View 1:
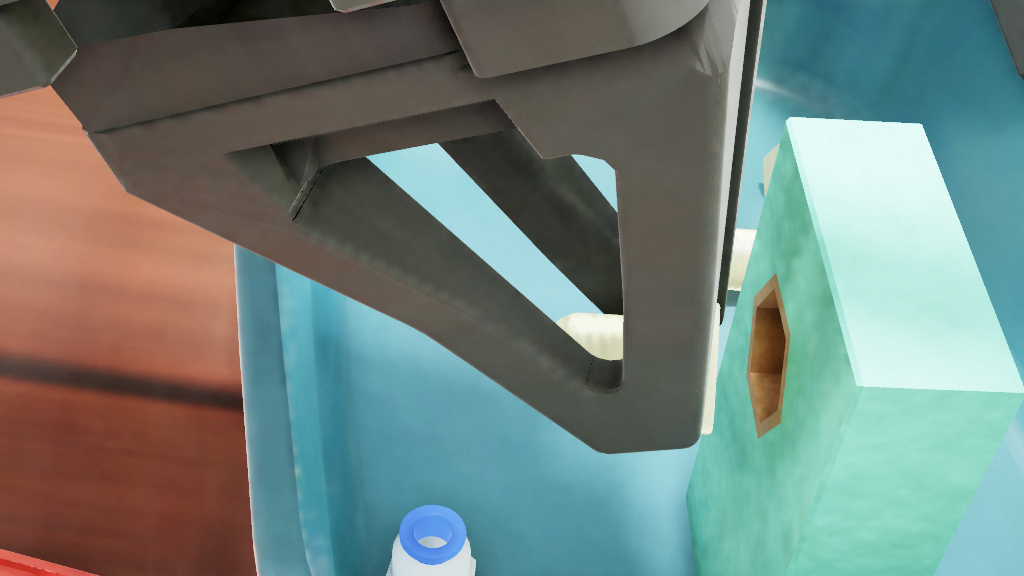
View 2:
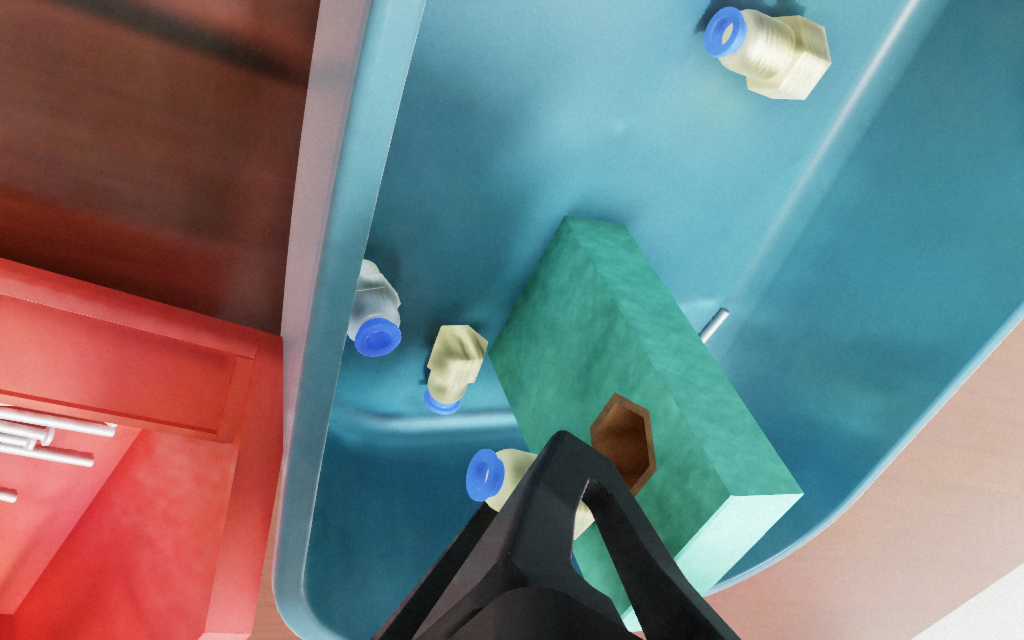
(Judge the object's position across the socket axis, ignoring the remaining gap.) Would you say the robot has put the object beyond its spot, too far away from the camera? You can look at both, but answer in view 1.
No
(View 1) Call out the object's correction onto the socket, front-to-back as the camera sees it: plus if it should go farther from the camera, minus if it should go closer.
+10.7 mm
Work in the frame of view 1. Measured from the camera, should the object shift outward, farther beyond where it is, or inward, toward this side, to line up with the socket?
Outward
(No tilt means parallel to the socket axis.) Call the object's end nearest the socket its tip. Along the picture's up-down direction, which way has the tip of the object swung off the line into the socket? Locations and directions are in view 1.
Downward
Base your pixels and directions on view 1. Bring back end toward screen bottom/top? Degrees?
Toward screen bottom, 2°
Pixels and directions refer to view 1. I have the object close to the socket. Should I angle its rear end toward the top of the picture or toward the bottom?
Bottom
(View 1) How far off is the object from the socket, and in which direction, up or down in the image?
2.1 mm down
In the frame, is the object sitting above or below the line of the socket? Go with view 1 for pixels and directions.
Below
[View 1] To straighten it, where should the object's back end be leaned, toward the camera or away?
It should be leaned toward the camera.
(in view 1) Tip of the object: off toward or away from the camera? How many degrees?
Toward, 12°
